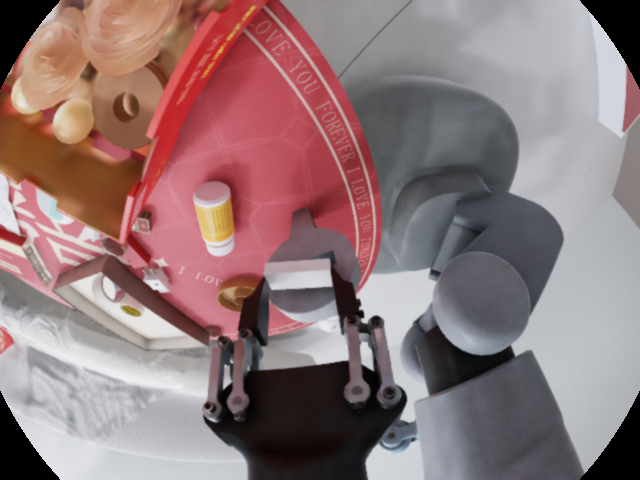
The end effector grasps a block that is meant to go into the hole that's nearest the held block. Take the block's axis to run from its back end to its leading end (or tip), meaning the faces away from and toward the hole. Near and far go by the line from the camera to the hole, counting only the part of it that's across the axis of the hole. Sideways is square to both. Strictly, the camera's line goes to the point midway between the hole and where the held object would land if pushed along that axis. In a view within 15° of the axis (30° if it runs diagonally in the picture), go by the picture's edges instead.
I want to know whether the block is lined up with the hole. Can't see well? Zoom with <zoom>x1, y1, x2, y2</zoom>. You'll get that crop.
<zoom>250, 220, 360, 330</zoom>
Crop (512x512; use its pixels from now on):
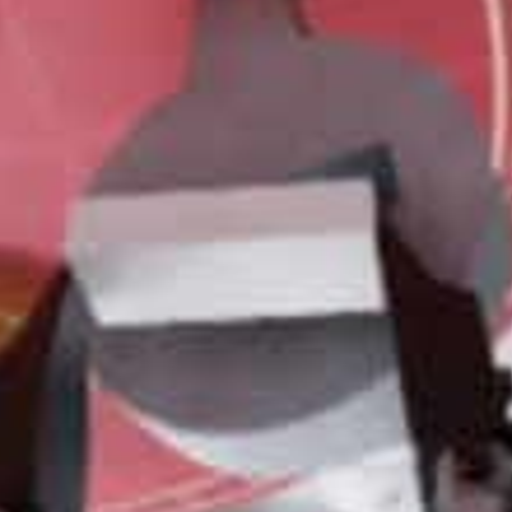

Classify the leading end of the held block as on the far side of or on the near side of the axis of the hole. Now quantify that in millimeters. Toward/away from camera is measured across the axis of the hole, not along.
17 mm to the near side

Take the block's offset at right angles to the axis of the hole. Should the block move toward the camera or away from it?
away

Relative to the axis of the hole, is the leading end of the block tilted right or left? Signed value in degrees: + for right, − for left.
-14

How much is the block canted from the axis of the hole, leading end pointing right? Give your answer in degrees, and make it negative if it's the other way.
-14

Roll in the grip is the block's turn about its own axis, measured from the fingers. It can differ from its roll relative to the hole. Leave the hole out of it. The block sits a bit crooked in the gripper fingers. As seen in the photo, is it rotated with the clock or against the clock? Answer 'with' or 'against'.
with

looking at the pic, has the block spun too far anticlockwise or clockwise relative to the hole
clockwise

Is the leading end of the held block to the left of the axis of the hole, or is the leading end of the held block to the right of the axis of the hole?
left

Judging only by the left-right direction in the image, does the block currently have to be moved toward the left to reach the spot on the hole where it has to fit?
No
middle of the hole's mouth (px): (260, 215)
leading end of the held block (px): (241, 293)
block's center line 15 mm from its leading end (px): (224, 242)
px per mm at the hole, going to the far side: 4.1
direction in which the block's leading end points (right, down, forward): [0.12, 0.69, 0.71]
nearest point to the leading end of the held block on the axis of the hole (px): (245, 197)
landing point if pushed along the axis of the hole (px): (256, 310)
